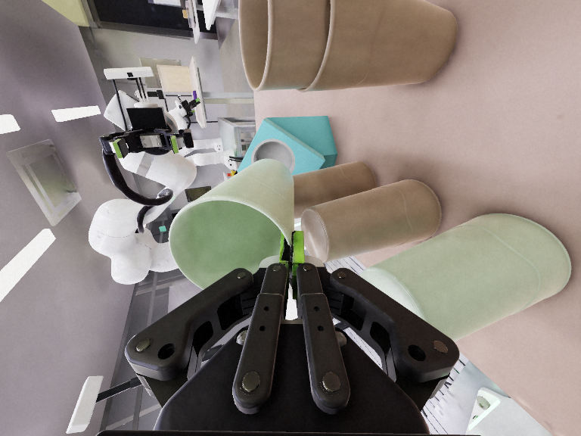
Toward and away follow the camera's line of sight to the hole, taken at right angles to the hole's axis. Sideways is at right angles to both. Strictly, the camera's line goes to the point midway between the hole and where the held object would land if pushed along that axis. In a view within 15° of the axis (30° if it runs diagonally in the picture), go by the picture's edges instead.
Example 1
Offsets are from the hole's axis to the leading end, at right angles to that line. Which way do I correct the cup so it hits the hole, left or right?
left
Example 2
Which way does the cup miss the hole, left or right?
right
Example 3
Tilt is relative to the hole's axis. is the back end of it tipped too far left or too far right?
left
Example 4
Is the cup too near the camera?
Yes
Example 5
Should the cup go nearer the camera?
No
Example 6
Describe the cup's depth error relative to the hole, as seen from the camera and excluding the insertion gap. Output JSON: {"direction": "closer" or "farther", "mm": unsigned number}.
{"direction": "closer", "mm": 4.0}
